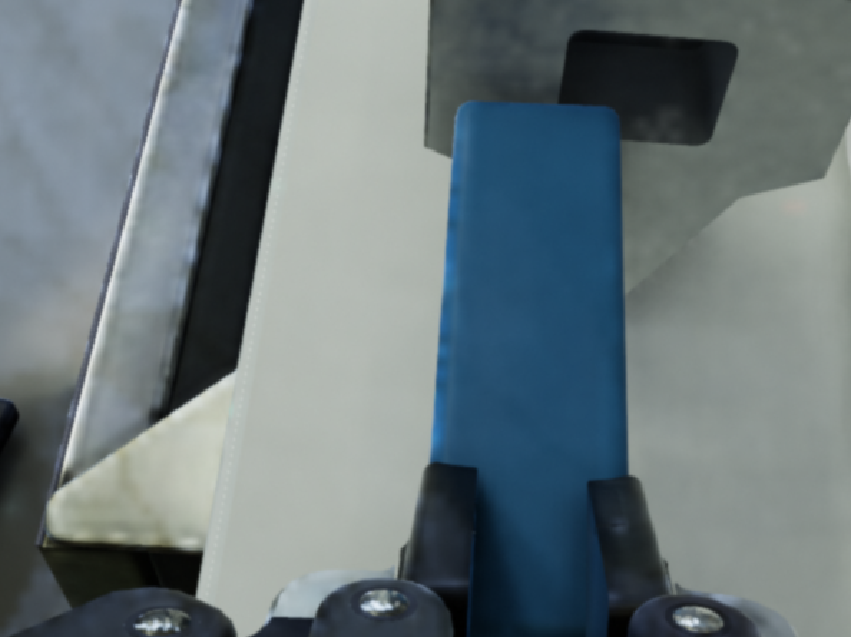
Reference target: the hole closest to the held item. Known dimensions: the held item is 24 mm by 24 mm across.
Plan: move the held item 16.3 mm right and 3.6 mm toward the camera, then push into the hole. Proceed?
No. Roll the held item 3 deg clockwise, as seen from its rear end. Then make that move, and guide it straight in.

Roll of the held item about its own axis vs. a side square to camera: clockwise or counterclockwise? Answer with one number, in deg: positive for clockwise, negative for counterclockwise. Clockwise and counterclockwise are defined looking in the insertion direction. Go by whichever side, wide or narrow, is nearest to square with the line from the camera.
1
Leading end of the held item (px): (535, 146)
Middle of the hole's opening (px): (642, 90)
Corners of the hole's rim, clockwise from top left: (570, 28), (742, 42), (708, 146), (552, 134)
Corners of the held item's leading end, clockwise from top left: (457, 94), (619, 100), (606, 194), (458, 188)
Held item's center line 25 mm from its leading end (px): (531, 287)
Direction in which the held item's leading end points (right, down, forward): [0.04, -0.78, 0.62]

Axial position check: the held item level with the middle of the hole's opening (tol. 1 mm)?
No
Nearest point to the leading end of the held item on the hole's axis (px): (644, 132)
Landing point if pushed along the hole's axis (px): (537, 105)
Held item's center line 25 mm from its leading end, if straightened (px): (530, 287)
